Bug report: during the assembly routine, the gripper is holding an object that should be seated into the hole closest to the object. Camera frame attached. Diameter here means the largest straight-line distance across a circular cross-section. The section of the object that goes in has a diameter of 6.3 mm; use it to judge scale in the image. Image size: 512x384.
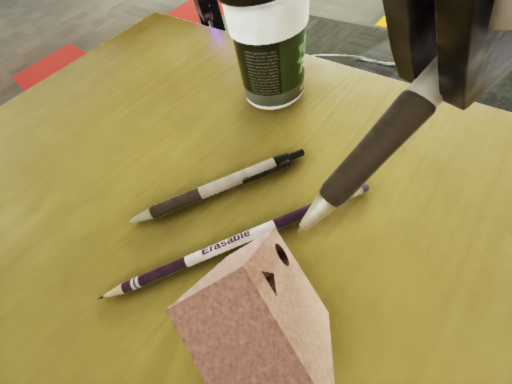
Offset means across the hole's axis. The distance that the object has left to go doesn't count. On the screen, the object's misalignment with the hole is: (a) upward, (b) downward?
(a) upward

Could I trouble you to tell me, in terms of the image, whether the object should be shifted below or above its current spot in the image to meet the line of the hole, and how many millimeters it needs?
Below, 4.2 mm

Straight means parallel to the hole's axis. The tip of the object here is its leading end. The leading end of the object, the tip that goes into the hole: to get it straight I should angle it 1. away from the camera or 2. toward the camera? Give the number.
2

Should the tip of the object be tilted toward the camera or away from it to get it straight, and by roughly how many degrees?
Toward the camera, 19°

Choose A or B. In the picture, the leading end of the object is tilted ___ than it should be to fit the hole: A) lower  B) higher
A

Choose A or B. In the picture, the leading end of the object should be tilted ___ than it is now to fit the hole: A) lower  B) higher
B

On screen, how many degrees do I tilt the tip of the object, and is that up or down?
15°, up

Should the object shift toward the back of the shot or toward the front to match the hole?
Toward the front

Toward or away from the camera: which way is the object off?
Away from the camera

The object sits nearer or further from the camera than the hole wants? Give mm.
Further, 4.3 mm.
